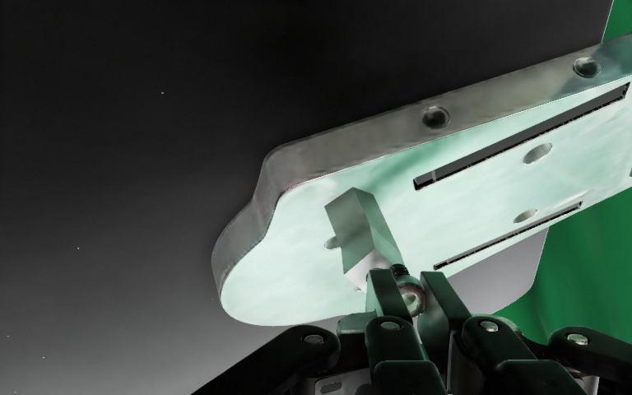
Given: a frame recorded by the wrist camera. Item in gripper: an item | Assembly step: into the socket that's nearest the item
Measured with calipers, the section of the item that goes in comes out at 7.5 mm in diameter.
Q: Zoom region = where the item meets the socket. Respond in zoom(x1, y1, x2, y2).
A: zoom(340, 240, 450, 350)
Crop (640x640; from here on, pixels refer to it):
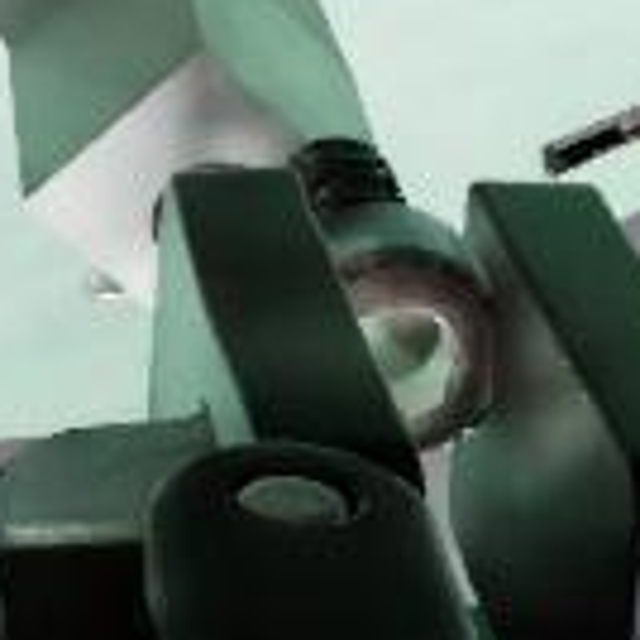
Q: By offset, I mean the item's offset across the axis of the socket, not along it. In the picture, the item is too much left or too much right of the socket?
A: Too much right
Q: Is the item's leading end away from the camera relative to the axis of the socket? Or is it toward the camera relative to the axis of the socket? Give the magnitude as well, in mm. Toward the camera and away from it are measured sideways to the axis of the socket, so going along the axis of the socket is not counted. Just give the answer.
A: Toward, 0.3 mm
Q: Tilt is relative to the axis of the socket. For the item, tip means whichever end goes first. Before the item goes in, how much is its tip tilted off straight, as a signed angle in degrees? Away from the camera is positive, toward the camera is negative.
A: +9.7°
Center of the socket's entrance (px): (218, 220)
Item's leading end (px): (336, 195)
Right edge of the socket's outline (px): (284, 204)
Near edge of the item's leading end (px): (322, 138)
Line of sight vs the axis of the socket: 32.1 deg
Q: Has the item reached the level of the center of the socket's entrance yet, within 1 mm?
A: Yes
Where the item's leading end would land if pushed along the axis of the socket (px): (334, 188)
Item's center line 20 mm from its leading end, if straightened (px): (391, 386)
